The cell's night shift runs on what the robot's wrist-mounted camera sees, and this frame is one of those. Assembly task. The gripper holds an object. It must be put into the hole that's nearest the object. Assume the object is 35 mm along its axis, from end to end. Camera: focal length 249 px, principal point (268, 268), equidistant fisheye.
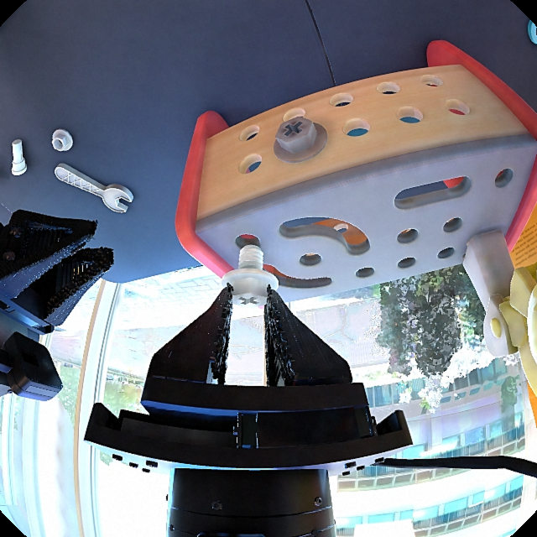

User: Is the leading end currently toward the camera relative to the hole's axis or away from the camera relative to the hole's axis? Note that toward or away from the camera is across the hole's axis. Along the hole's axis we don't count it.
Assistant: away
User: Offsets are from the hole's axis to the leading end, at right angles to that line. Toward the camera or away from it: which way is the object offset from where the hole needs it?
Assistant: Away
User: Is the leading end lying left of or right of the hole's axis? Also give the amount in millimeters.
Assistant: right, 2.5 mm
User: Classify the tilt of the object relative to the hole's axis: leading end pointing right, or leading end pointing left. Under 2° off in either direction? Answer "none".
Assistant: none
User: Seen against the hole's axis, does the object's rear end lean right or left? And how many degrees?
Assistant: 0°
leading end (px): (250, 250)
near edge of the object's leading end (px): (251, 244)
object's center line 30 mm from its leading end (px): (248, 292)
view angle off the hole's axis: 53°
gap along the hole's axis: 2.3 mm
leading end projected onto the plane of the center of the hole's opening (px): (251, 247)
